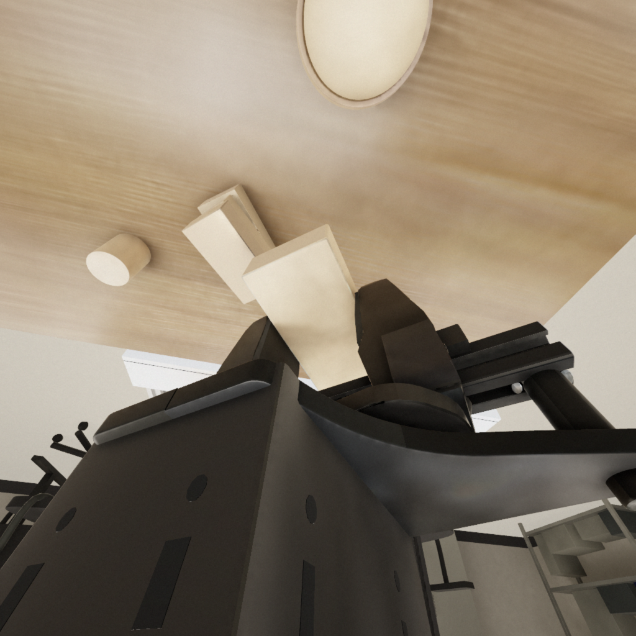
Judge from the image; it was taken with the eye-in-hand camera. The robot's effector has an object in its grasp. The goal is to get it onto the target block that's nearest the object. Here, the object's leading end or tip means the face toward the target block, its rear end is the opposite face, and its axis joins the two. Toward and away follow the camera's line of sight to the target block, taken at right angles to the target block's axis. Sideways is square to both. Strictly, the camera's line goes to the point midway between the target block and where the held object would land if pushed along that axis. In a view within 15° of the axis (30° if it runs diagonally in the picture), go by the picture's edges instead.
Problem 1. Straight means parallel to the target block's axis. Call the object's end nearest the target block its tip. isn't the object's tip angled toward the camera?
no

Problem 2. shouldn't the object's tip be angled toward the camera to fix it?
yes

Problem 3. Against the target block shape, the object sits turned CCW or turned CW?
CW

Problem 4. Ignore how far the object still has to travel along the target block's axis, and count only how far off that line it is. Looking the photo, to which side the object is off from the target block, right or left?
Right

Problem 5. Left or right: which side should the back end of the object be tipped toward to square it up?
Right

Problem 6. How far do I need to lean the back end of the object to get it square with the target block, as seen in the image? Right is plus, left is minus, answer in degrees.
2.1°

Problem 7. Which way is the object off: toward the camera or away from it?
Toward the camera, 37 mm.
